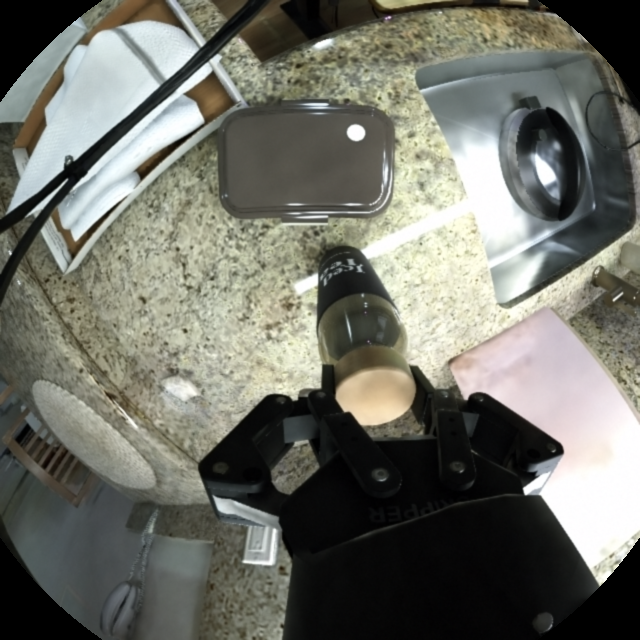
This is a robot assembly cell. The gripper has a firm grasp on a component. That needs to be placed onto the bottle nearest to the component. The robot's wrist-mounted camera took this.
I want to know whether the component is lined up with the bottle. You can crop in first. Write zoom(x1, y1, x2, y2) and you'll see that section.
zoom(320, 320, 430, 430)
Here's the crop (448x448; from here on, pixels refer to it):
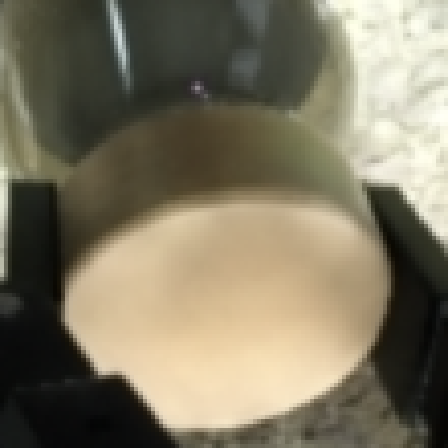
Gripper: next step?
It's lined up and straight, so slide it straight on.
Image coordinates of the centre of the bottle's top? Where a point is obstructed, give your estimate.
(201, 207)
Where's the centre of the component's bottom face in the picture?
(205, 229)
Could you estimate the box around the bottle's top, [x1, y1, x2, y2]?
[73, 100, 327, 299]
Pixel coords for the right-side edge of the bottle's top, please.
(326, 175)
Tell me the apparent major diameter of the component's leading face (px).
318
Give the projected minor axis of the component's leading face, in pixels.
234
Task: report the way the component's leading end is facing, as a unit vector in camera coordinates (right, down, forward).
[0.03, -0.49, 0.87]
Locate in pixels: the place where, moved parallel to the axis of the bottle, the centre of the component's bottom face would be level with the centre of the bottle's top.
(201, 209)
